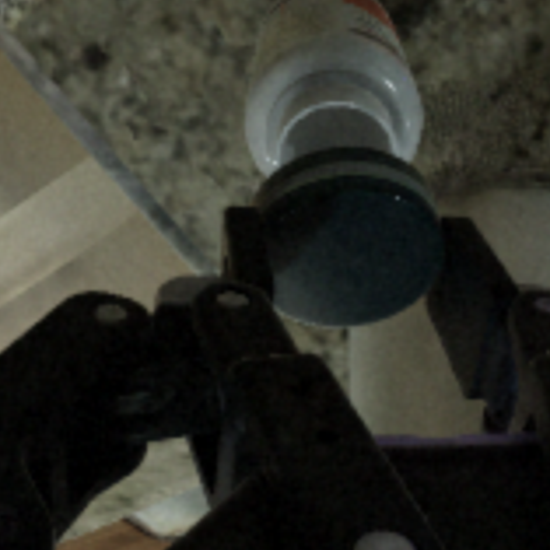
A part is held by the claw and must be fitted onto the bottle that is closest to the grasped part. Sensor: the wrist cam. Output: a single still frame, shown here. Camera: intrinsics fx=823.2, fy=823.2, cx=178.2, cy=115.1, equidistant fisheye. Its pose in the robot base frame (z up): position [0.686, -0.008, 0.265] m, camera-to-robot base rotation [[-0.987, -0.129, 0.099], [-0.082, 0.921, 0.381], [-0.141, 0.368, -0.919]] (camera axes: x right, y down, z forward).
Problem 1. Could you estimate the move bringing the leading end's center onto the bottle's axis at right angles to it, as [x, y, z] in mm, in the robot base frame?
[-0.6, 3.2, 0.0]
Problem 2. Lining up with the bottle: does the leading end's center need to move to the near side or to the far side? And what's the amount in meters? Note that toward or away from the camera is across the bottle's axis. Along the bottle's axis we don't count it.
far side, 0.003 m
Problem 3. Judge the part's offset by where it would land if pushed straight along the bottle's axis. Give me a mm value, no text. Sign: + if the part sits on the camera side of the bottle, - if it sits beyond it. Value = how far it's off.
3
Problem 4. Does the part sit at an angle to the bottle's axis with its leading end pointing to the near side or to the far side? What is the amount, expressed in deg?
near side, 14°
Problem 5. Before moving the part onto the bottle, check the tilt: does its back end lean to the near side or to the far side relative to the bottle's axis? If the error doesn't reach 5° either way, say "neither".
far side
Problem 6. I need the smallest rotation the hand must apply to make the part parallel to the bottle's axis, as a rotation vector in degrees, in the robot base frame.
[13, 5, 0]
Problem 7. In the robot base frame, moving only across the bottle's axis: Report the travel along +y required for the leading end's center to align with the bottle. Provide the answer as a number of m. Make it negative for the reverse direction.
+0.003
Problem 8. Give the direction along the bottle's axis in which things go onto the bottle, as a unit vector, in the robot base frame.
[0.00, 0.00, -1.00]
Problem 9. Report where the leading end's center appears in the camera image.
(342, 221)
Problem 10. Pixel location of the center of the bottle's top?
(336, 159)
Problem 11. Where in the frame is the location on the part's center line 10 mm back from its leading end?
(345, 254)
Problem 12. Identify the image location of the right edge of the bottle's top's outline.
(399, 153)
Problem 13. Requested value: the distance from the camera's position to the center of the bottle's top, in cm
21.0 cm
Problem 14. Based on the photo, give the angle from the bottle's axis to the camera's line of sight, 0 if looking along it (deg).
25°
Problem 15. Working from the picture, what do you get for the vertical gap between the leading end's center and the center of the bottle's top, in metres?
0.038 m
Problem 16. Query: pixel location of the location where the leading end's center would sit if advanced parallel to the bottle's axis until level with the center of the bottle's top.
(336, 147)
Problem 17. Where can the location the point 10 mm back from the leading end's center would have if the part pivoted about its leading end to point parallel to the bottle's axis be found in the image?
(344, 245)
